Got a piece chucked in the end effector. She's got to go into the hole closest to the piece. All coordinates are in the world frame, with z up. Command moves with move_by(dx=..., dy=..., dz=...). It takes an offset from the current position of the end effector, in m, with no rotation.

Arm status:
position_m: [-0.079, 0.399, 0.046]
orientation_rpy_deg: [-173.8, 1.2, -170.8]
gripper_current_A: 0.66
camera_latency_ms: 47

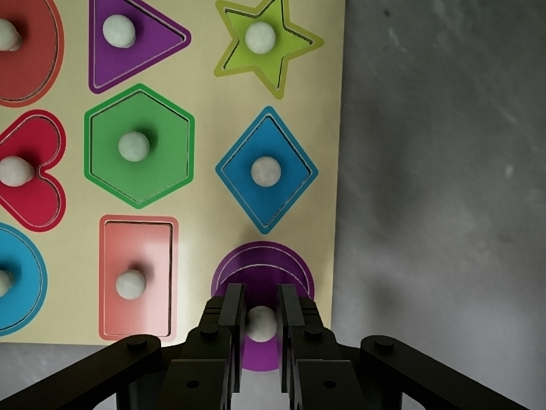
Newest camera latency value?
47 ms

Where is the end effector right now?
[-0.079, 0.399, 0.046]

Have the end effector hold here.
move_by(dx=0.000, dy=0.000, dz=0.000)
